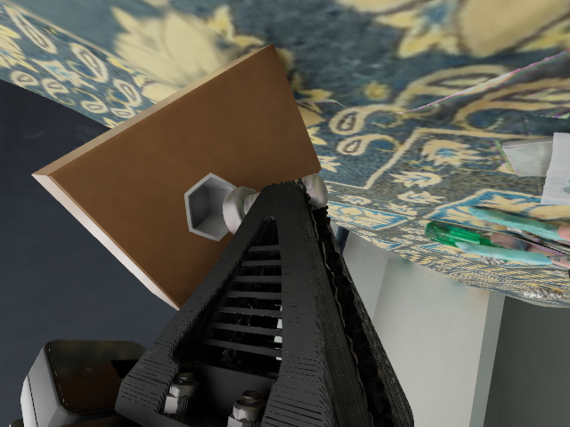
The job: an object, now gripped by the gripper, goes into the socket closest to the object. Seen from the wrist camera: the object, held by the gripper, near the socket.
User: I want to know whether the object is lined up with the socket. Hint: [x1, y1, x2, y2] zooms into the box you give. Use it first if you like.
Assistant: [120, 110, 370, 360]
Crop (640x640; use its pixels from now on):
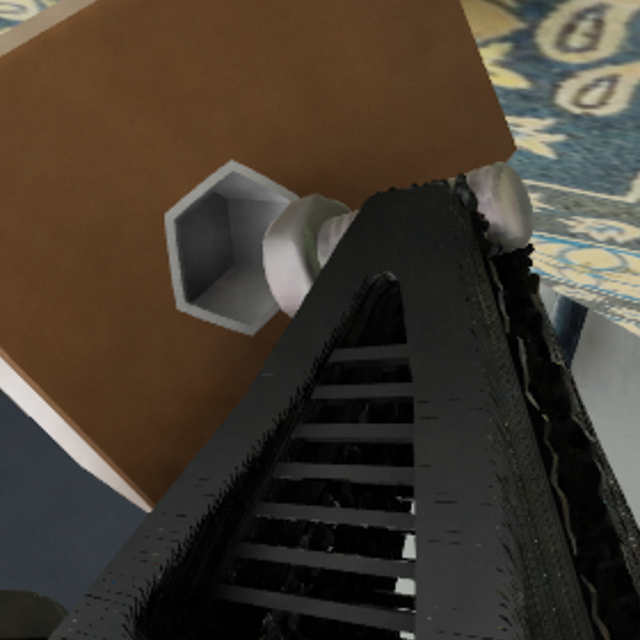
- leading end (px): (303, 268)
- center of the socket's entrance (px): (242, 249)
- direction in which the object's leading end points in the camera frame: [-0.84, 0.24, 0.50]
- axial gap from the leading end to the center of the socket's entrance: 16.8 mm
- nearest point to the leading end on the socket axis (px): (300, 259)
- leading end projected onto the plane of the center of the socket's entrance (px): (245, 258)
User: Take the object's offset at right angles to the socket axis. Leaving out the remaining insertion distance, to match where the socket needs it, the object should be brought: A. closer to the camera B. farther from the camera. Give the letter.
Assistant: A
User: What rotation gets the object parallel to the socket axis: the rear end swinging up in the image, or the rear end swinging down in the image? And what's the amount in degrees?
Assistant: 21 degrees down
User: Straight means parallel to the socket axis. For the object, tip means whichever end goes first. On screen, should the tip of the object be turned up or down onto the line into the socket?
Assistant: up
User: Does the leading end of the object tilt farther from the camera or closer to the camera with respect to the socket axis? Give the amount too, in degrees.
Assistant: 11 degrees closer
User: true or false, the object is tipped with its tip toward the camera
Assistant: true
